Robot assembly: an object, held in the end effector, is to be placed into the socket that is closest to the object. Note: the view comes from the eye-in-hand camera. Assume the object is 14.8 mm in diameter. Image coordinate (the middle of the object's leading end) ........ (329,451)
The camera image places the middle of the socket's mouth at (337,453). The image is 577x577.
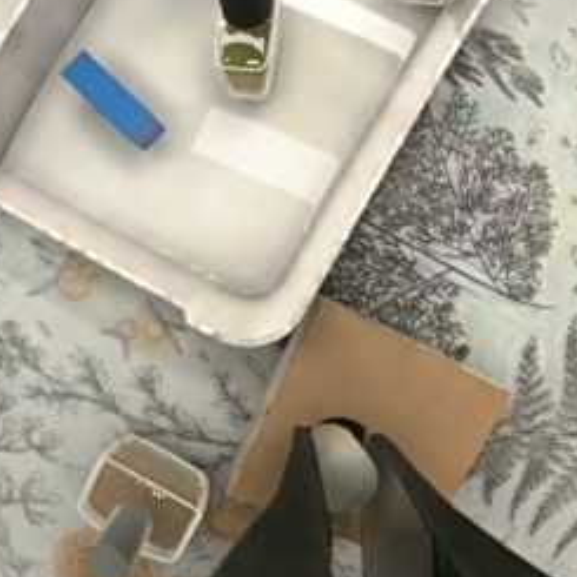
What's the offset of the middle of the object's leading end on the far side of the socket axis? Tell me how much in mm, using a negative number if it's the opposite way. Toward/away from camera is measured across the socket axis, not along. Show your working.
Leading end at (329,451), socket at (337,453)
Gap along the axis ≈ 1.3 mm
Pushed straight in, it lands at (328,449)
Its miss has a component of 5.5 px toward the camera
Scale that way ≈ 3.44 px/mm
Offset = 5.5 / 3.44 = 1.6 mm
Final answer: -1.6
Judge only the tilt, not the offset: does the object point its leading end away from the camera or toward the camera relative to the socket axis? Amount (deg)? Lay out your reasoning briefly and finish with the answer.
If it were straight, the object would be seen about 23° from end-on
It's seen about 15° from end-on
Its back end leans 23 - 15 = 8° toward the camera, so its leading end points away from the camera
Final answer: away, 8°
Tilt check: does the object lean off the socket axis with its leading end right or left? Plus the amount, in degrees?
left, 3°
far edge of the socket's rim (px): (347,485)
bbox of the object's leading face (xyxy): [300, 424, 356, 478]
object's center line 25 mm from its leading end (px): (341,477)
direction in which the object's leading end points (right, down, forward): [-0.13, -0.02, 0.99]
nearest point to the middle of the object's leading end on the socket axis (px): (338,454)
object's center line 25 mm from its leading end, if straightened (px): (340,493)
